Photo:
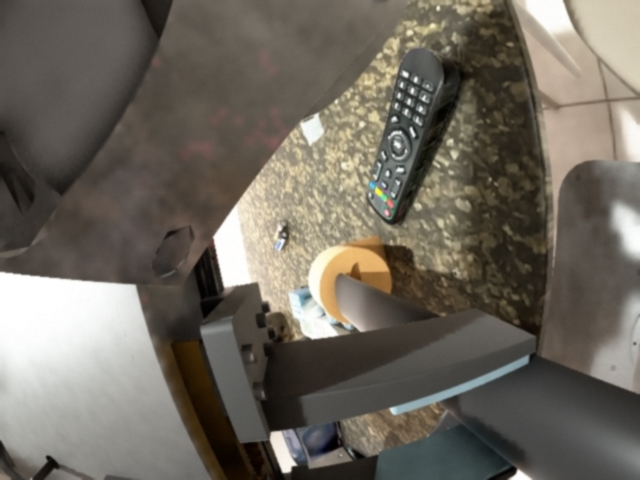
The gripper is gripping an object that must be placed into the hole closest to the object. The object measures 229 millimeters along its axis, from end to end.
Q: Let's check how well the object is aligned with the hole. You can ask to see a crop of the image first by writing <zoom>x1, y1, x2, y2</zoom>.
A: <zoom>280, 240, 400, 360</zoom>
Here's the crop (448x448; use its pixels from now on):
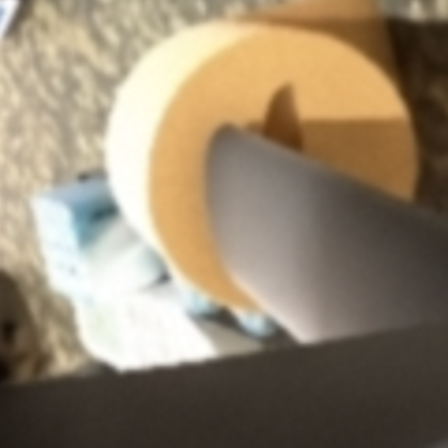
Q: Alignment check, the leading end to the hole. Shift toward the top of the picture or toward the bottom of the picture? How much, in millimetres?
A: up, 7.2 mm
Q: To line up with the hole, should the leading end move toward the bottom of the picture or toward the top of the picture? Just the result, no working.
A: up
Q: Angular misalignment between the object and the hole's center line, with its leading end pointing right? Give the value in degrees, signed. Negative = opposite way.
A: +1
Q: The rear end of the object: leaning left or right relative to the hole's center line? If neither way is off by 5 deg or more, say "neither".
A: neither
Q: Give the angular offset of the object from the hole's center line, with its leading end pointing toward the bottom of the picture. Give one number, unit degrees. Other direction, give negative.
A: 0
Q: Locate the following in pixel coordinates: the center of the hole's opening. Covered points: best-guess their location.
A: (286, 174)
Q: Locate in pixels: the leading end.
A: (225, 212)
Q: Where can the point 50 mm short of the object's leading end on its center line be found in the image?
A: (302, 271)
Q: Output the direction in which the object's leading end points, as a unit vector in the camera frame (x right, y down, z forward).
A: [-0.20, -0.02, 0.98]
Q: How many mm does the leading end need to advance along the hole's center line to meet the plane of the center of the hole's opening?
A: 2.3 mm
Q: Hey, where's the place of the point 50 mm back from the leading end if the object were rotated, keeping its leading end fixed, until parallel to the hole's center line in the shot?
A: (307, 271)
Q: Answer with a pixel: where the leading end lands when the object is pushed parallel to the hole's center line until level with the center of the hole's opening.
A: (222, 210)
